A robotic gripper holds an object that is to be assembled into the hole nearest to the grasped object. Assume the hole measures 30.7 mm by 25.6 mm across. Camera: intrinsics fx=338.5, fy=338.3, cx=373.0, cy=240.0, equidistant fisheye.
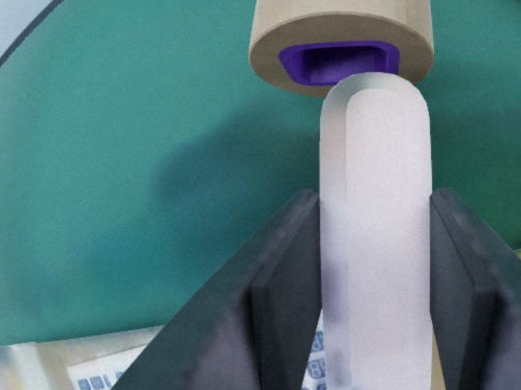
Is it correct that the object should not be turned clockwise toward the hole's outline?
Yes

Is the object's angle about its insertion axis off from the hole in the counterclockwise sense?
No.

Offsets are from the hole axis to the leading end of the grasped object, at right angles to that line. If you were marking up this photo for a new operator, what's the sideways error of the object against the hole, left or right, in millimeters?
Right, 10.3 mm

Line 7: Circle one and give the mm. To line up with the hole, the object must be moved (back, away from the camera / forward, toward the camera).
Back, away from the camera, 8.0 mm

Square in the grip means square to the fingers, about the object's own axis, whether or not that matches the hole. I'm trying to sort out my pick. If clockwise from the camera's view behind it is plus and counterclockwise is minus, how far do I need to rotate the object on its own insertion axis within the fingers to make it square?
-4°

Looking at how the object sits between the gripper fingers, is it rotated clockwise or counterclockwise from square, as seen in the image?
Clockwise
